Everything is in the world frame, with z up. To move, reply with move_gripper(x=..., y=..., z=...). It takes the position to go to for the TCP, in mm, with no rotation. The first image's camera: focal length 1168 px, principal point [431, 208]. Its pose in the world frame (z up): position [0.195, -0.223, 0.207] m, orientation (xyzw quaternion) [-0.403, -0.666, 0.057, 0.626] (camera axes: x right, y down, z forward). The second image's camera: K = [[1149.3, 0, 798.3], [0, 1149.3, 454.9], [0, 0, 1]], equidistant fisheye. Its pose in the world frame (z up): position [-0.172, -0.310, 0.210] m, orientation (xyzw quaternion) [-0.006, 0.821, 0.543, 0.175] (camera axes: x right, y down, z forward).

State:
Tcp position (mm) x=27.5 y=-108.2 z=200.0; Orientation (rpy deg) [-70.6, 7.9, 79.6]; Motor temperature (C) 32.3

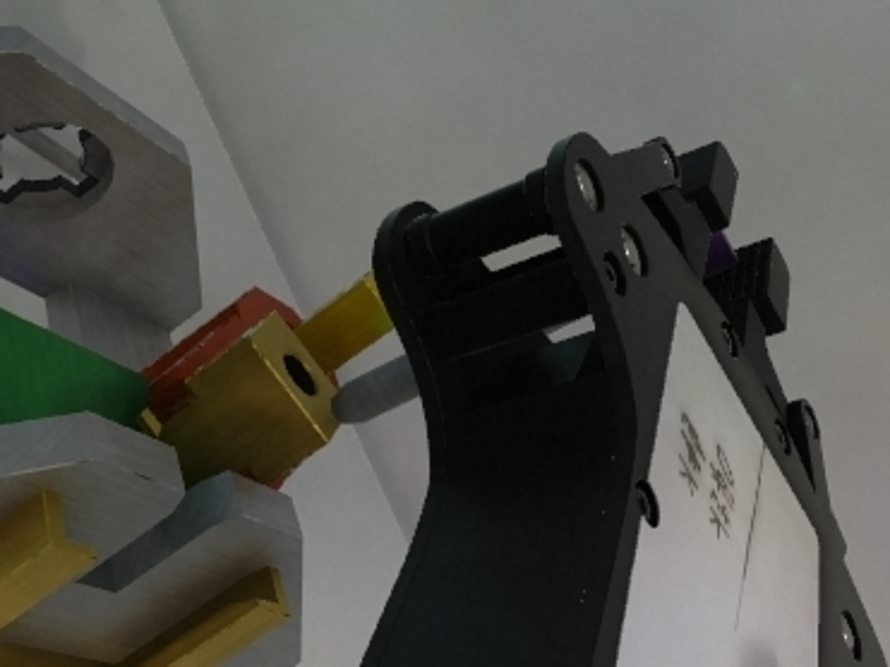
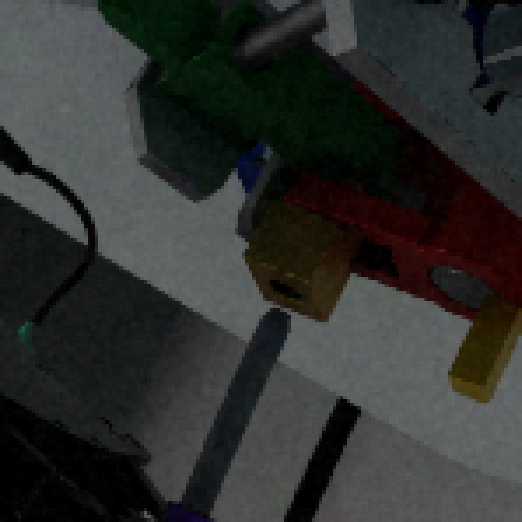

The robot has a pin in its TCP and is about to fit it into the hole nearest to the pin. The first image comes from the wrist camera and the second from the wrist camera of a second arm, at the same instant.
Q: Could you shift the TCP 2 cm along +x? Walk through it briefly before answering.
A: Now at x=27.5 y=-108.2 z=200.0
Move by x=20.0 y=0.0 z=0.0
x: 27.5 + 20.0 = 47.5
y: -108.2 + 0.0 = -108.2
z: 200.0 + 0.0 = 200.0
So: move_gripper(x=47.5, y=-108.2, z=200.0)

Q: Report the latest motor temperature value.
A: 32.3 C
